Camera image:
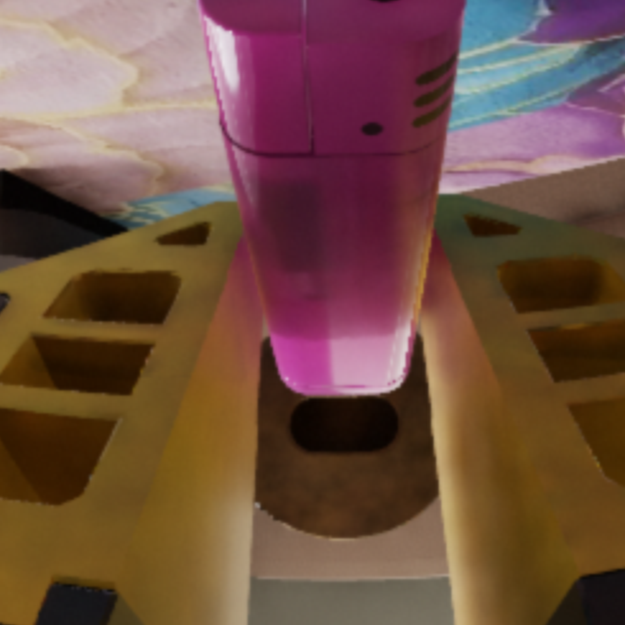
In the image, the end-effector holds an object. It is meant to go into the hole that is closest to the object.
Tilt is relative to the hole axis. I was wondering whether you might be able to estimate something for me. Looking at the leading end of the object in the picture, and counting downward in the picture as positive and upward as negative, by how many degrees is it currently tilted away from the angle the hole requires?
+16°
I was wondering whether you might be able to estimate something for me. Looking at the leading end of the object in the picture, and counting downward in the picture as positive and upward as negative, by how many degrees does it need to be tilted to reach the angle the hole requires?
-16°
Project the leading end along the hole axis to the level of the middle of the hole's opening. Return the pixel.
[344, 372]
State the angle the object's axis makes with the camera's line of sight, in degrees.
19
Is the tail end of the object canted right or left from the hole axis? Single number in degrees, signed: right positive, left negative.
-1
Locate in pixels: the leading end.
[343, 365]
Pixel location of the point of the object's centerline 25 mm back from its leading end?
[341, 301]
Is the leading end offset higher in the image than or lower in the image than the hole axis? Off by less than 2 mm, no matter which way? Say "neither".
Higher
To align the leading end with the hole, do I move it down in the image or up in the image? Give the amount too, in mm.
9.9 mm down
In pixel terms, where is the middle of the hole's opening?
[344, 425]
